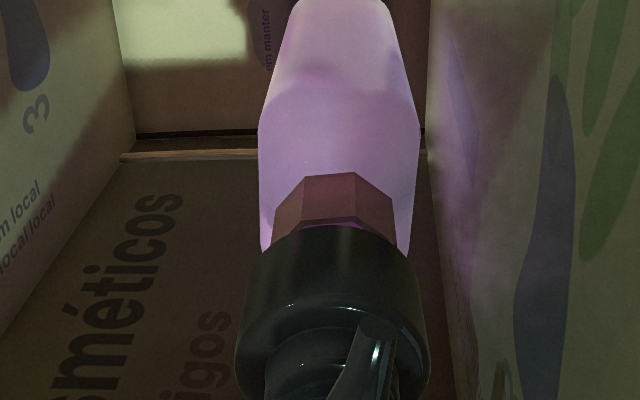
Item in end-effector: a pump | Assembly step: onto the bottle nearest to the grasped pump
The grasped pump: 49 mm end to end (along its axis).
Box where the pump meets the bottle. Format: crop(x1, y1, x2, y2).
crop(200, 130, 470, 400)
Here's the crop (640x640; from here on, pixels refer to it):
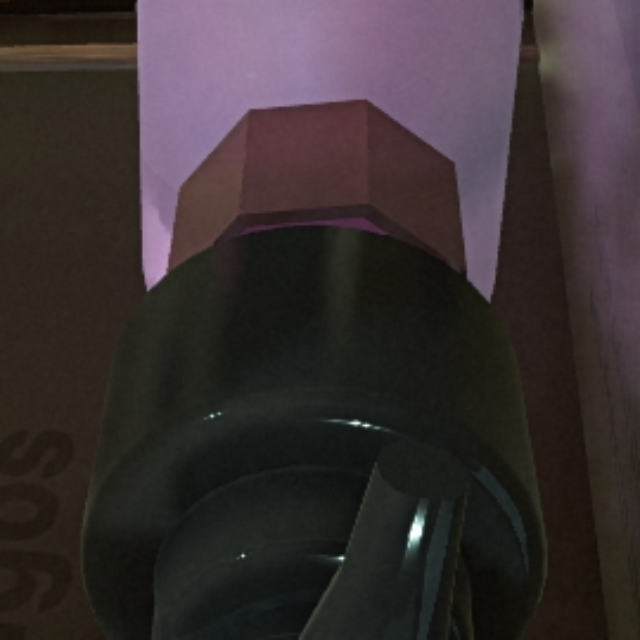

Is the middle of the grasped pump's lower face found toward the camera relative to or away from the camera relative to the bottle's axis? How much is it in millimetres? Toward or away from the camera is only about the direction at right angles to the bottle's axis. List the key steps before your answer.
Leading end at [314, 397], bottle at [320, 336]
Gap along the axis ≈ 11.1 mm
Pushed straight on, it lands at [315, 321]
Its miss has a component of 15.1 px toward the camera
Scale that way ≈ 8.85 px/mm
Offset = 15.1 / 8.85 = 1.7 mm
Answer: Toward, 1.7 mm

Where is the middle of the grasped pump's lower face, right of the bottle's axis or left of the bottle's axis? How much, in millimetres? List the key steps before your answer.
Leading end at [314, 397], bottle at [320, 336]
Gap along the axis ≈ 11.1 mm
Pushed straight on, it lands at [315, 321]
Its miss has a component of 5.0 px left
Scale that way ≈ 10.91 px/mm
Offset = 5.0 / 10.91 = 0.5 mm
Answer: Left, 0.5 mm
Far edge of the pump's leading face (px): [312, 550]
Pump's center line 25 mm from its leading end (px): [312, 611]
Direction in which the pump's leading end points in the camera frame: [0.02, -0.51, 0.86]
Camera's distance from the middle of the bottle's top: 15.7 cm
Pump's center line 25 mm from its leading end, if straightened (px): [311, 611]
